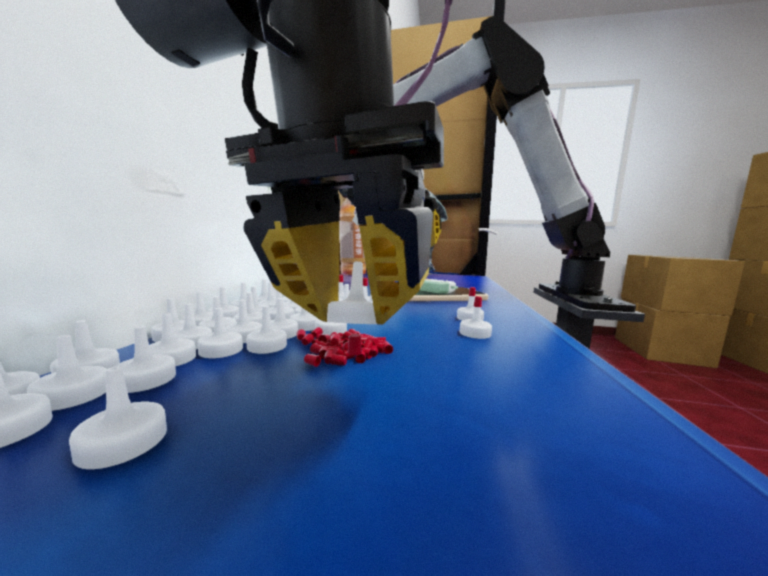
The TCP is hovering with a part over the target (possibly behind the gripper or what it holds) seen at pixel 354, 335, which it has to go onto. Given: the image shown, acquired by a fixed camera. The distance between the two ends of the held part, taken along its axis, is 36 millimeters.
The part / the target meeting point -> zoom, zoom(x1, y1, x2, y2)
zoom(300, 270, 400, 370)
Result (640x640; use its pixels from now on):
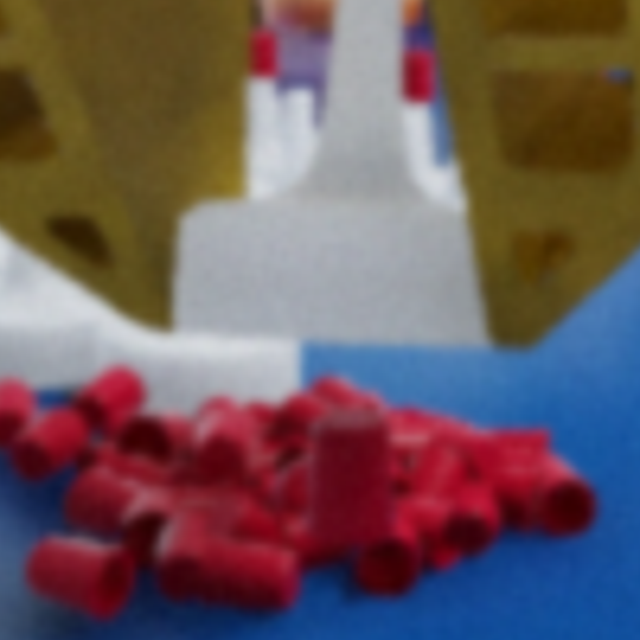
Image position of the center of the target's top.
(351, 418)
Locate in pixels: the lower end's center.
(350, 337)
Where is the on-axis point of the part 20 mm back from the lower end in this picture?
(362, 120)
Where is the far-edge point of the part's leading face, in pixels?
(349, 332)
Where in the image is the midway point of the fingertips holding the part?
(361, 322)
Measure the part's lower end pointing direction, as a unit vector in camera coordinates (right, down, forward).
[-0.05, 0.99, -0.09]
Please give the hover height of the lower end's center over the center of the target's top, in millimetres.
7.1
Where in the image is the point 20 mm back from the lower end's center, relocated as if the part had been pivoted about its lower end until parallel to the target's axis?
(354, 123)
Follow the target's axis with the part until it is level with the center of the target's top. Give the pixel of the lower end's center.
(349, 411)
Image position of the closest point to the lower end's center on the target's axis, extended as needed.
(353, 344)
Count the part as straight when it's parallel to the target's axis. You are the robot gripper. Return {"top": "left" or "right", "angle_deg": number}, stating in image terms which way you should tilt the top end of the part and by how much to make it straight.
{"top": "left", "angle_deg": 2}
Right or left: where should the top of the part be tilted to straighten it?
left
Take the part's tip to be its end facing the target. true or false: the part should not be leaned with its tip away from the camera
false
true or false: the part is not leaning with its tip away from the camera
true
